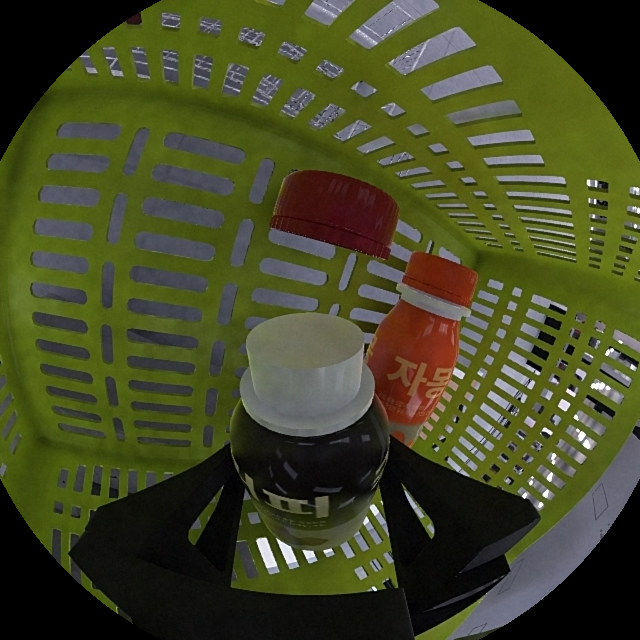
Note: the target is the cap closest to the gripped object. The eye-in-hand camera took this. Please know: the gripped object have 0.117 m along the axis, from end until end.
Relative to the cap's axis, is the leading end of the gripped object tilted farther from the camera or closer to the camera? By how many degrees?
6.9° closer
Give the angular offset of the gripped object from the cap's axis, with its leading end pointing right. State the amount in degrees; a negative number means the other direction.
-15.4
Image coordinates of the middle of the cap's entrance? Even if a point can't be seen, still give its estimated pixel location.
[328, 242]
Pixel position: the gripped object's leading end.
[305, 335]
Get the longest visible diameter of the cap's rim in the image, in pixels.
112
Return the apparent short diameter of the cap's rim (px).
3
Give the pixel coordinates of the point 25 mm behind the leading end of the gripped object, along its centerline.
[307, 400]
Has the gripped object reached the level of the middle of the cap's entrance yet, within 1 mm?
no
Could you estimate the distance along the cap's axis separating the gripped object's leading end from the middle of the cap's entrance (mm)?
26.9
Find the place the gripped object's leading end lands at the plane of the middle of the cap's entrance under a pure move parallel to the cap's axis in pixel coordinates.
[330, 242]
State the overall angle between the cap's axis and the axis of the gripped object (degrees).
16.8
